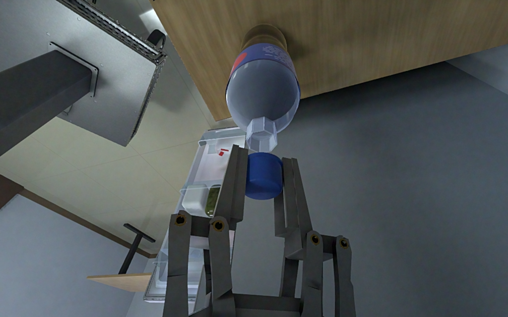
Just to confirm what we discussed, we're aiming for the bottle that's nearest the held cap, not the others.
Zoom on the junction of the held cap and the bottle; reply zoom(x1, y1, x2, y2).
zoom(220, 90, 320, 190)
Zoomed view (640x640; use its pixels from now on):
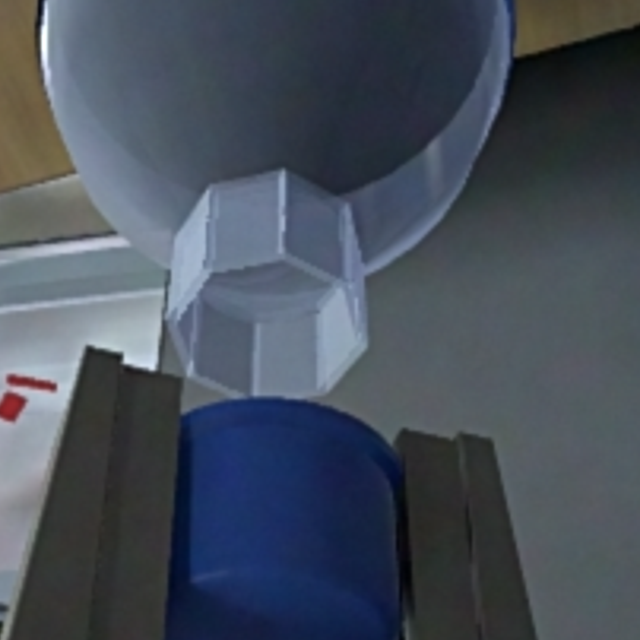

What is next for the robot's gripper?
Swing the held cap's tail end 6° closer to the camera, pivoting on its leading end. Move the held cap 3.9 mm closer to the camera. Then slide it straight on.
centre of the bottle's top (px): (267, 334)
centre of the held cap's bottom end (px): (267, 485)
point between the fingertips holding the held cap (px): (267, 459)
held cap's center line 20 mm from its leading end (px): (264, 624)
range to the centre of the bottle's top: 17.0 cm
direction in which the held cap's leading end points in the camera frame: [0.04, -0.78, 0.63]
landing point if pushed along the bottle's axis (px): (269, 355)
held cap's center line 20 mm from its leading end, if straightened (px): (264, 614)
